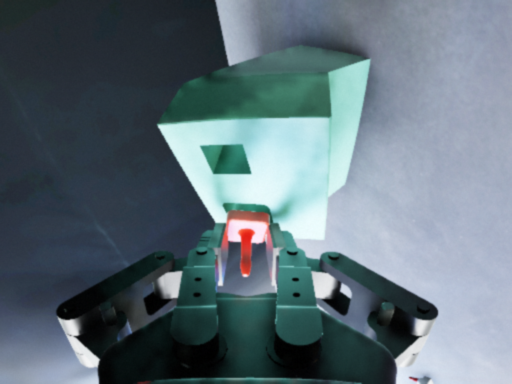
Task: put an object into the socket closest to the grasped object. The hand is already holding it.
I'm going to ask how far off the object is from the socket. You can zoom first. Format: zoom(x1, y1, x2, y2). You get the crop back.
zoom(210, 190, 320, 300)
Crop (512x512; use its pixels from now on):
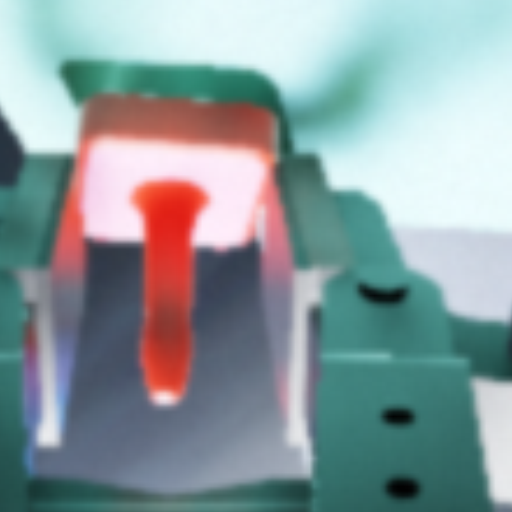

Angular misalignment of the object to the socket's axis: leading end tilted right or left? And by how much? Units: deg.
left, 9°

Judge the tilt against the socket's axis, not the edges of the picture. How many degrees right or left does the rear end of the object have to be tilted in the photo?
9° left.

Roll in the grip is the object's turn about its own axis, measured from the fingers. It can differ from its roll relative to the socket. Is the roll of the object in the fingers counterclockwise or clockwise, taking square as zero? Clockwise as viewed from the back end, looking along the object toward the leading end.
clockwise

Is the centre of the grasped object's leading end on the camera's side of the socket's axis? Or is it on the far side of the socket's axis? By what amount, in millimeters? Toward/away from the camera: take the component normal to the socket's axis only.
far side, 0.3 mm

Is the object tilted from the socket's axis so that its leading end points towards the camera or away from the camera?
away

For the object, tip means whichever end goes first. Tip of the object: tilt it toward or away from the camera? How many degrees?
Toward, 8°

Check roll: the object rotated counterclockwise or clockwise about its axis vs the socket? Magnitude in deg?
clockwise, 19°

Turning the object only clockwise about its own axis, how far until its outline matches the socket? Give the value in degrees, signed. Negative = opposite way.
-19
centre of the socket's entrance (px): [181, 121]
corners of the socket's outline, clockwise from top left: [49, 57], [272, 68], [302, 179], [107, 165]
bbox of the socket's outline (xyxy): [49, 57, 302, 179]
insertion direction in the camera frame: [0.17, -0.82, 0.55]
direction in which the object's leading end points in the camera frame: [0.00, -0.75, 0.66]
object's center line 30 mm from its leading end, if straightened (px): [125, 359]
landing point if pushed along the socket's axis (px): [176, 121]
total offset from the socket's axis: 0.8 mm
